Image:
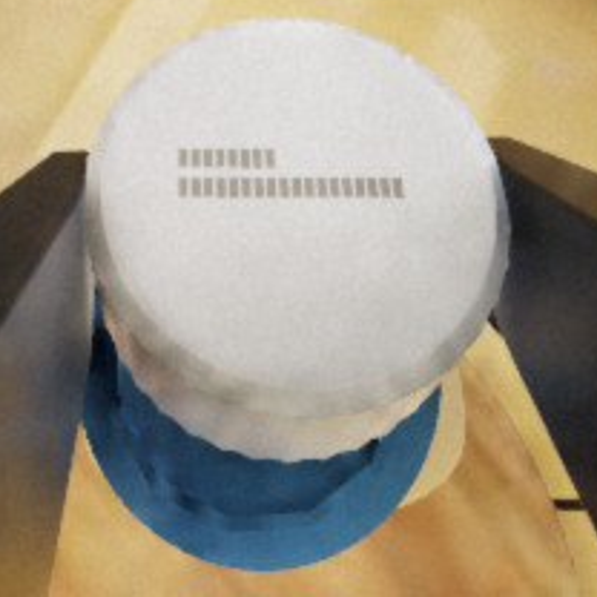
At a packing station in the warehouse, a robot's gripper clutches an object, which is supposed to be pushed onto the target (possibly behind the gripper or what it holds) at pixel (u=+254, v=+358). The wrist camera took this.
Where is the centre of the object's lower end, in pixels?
[277, 266]

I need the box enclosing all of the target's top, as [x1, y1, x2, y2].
[105, 206, 408, 533]

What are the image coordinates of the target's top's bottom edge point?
[259, 535]

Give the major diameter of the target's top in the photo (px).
329 px

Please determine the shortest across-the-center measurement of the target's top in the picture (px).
304 px

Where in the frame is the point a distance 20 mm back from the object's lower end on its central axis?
[294, 193]

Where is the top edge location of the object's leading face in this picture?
[267, 108]

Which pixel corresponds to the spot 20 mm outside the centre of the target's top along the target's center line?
[247, 338]

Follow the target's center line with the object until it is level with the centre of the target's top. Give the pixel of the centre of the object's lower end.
[277, 273]

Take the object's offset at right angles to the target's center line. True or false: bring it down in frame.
True

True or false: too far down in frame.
False

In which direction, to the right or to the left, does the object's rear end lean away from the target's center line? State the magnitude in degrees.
Right, 6°

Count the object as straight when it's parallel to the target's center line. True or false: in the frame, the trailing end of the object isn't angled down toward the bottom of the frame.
True

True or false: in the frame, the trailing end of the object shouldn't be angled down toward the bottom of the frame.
False
